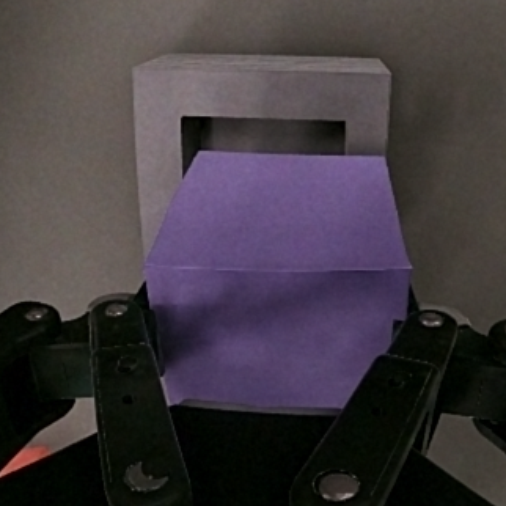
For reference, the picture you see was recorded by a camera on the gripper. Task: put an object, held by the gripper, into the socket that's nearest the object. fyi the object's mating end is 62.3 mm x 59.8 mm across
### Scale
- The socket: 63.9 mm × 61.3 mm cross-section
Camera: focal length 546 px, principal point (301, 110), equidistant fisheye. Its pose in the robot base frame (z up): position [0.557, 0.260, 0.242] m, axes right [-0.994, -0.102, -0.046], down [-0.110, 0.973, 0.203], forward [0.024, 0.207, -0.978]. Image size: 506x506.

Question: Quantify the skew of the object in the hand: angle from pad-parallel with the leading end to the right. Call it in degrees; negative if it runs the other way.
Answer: 0
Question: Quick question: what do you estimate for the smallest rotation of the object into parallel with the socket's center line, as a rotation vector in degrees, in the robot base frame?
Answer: [7, 1, 0]
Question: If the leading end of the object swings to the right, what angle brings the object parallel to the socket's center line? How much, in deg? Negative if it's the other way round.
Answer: 1
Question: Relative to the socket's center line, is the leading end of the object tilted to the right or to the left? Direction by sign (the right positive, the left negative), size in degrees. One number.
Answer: -1
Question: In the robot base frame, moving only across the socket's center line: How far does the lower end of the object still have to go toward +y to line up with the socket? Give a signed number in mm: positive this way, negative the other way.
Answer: -3.0
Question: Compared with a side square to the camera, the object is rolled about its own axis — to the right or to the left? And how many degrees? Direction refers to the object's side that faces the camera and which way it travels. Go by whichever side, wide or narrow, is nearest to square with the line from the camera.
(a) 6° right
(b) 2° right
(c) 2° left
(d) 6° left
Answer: d
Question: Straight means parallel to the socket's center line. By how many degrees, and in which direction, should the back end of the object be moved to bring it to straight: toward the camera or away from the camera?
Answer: 7°, toward the camera
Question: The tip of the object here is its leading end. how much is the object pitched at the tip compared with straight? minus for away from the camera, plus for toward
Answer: +7°
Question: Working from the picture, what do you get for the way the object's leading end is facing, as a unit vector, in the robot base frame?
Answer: [0.01, -0.12, -0.99]
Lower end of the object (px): (291, 232)
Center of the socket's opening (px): (263, 196)
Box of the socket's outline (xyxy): [180, 115, 352, 271]
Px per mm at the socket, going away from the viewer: 2.5
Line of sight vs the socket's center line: 22°
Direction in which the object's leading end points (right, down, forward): [0.05, -0.32, 0.95]
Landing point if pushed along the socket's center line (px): (295, 207)
